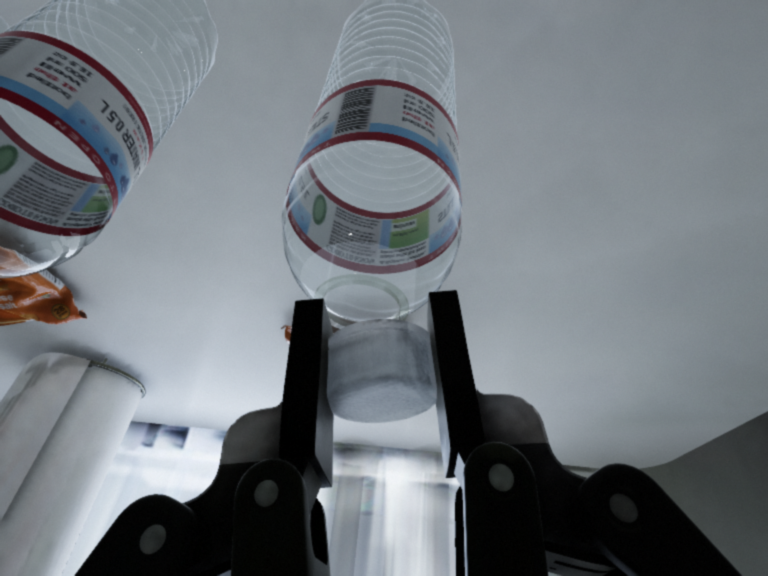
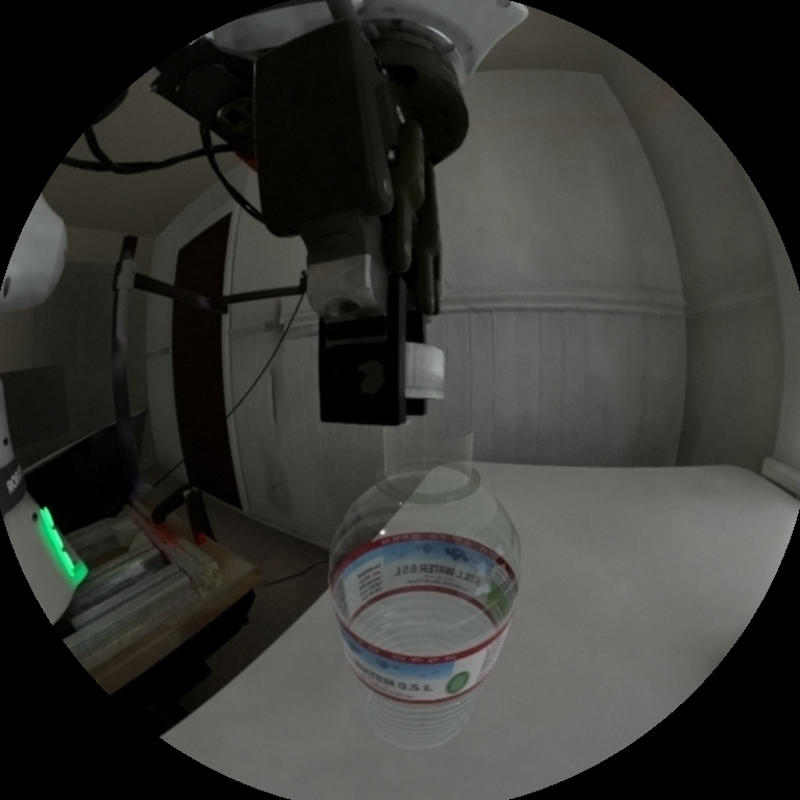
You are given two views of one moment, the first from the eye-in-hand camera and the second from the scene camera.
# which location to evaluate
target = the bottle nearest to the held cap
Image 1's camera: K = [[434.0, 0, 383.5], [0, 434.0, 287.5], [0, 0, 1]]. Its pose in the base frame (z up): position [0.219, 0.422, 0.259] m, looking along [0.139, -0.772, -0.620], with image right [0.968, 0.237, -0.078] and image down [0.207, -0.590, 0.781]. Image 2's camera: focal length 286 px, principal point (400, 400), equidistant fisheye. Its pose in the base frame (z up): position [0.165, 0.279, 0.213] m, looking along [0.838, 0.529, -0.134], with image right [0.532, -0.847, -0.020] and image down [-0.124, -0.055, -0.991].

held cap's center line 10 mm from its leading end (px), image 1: (381, 385)
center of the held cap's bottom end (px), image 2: (396, 397)
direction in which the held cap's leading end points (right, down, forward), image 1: [-0.07, -0.78, 0.62]
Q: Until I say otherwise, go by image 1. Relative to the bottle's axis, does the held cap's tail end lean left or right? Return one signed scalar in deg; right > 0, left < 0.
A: 8
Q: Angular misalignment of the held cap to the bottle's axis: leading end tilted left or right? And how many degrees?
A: left, 8 degrees
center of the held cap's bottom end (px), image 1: (378, 350)
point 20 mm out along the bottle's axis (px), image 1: (353, 366)
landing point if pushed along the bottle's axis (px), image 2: (398, 462)
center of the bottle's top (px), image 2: (428, 474)
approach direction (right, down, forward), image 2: [0.02, 0.99, 0.13]
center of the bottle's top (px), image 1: (360, 308)
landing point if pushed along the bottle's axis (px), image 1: (385, 287)
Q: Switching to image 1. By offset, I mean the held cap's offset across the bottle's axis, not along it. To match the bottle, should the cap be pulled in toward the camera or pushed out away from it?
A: Pushed out
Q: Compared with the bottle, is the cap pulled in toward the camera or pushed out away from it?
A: Pulled in
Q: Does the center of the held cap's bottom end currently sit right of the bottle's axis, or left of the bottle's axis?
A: right
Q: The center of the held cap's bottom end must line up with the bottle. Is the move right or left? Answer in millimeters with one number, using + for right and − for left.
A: -6
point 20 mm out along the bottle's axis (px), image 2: (428, 404)
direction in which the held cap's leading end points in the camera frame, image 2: [-0.03, 1.00, -0.01]
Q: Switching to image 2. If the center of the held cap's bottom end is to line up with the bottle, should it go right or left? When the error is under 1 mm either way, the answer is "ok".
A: right
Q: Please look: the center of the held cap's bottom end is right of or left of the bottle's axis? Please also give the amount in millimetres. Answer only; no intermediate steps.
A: left, 9 mm
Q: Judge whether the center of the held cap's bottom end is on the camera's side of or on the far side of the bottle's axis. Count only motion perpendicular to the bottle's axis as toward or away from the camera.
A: far side
